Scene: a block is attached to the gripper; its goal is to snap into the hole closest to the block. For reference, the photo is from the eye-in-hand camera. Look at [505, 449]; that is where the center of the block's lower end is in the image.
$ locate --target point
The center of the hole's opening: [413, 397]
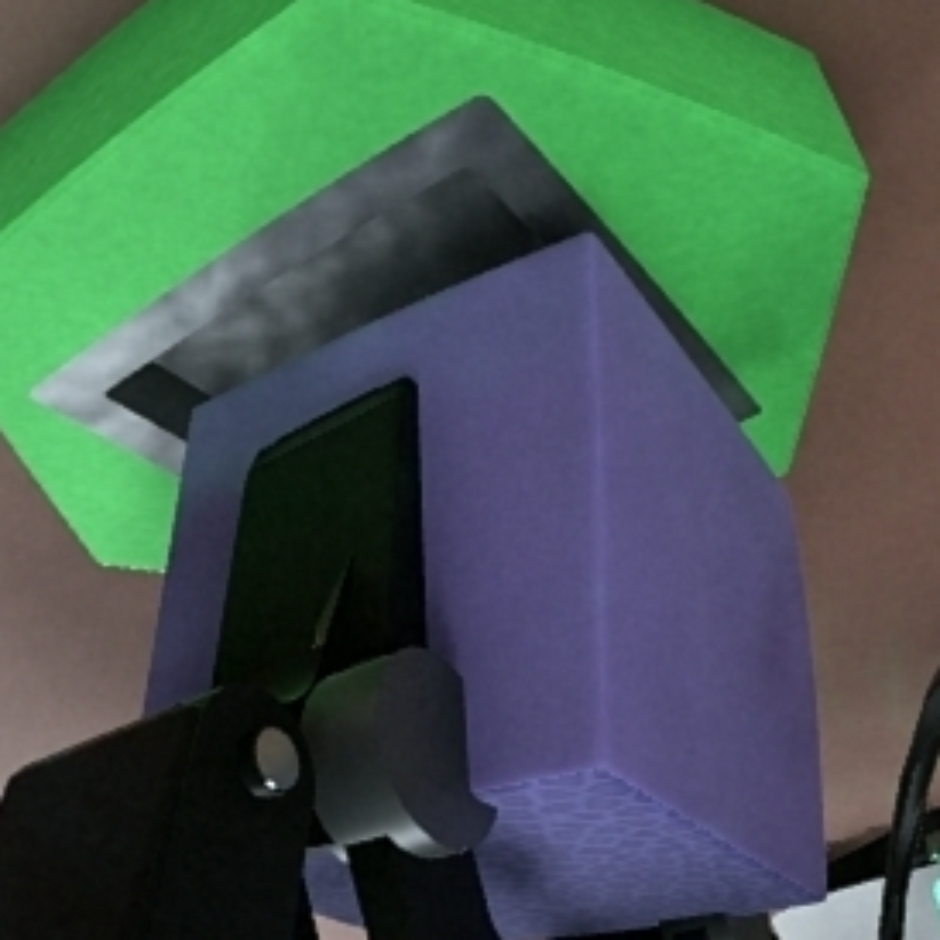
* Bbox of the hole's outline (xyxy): [99, 164, 701, 551]
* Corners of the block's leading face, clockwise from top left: [189, 405], [591, 224], [792, 495], [450, 594]
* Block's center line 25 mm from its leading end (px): [501, 613]
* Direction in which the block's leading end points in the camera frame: [0.00, -0.87, 0.50]
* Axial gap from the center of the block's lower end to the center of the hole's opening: 13.3 mm
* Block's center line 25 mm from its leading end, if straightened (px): [528, 615]
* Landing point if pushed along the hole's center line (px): [494, 372]
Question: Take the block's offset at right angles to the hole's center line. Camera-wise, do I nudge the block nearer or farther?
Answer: farther
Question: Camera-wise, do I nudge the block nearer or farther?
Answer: farther
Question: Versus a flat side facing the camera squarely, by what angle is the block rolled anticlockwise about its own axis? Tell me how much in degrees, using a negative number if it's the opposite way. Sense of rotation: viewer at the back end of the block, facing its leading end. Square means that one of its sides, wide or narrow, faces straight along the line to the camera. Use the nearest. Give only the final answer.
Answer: +33
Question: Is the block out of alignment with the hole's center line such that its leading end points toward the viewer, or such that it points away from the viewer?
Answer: Away
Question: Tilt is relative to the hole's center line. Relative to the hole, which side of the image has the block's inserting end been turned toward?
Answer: Right
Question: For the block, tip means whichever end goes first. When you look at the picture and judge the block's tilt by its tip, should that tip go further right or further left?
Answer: The tip should go further left.
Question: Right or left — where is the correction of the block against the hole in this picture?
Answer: Left
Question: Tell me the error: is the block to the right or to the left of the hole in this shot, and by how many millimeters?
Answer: To the right, 12.0 millimeters
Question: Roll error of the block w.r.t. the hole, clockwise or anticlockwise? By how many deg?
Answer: 1° clockwise
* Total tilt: 8°
